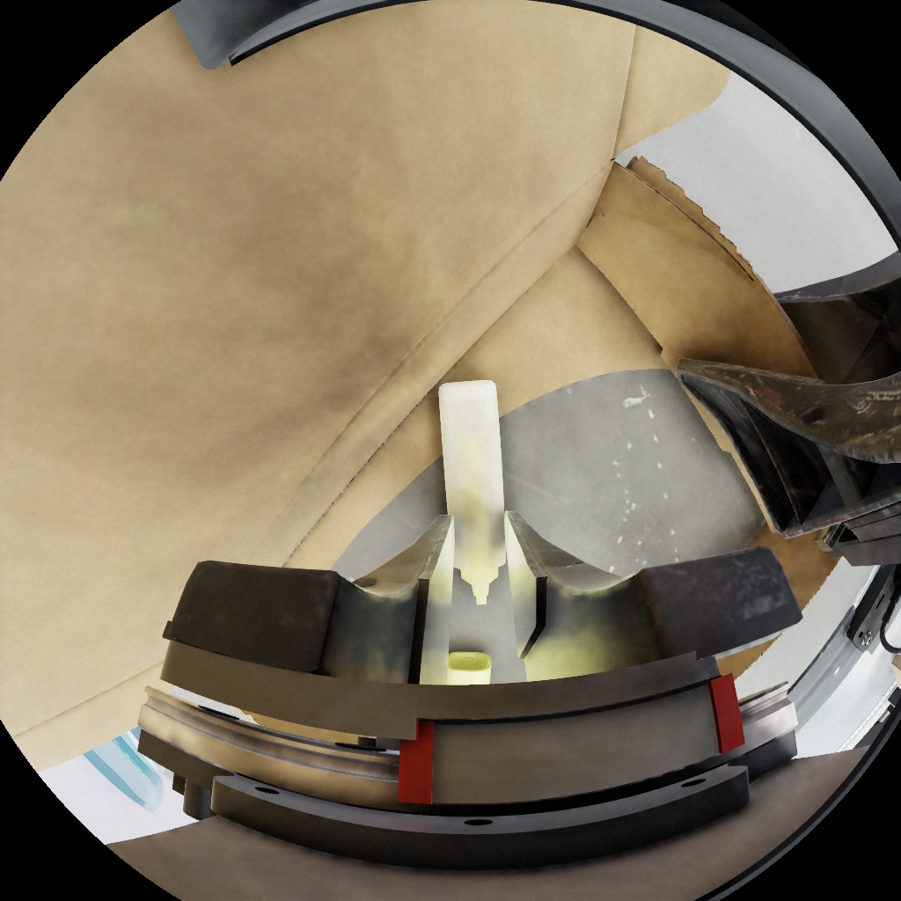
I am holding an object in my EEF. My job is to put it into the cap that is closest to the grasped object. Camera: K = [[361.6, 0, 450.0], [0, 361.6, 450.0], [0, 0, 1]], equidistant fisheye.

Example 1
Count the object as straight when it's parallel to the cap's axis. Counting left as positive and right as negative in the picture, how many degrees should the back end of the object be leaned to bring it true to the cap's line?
-4.5°
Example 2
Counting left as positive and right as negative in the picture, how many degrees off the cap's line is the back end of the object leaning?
4.5°
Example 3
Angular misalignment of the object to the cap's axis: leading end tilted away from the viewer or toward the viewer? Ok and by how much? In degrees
Away, 0.6 degrees
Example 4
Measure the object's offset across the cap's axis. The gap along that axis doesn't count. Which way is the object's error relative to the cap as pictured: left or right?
Right
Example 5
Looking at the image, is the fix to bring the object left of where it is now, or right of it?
The fix is to bring it left.
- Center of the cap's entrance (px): (468, 661)
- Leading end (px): (481, 603)
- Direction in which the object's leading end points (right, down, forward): [0.08, 0.98, 0.16]
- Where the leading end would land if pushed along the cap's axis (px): (478, 661)
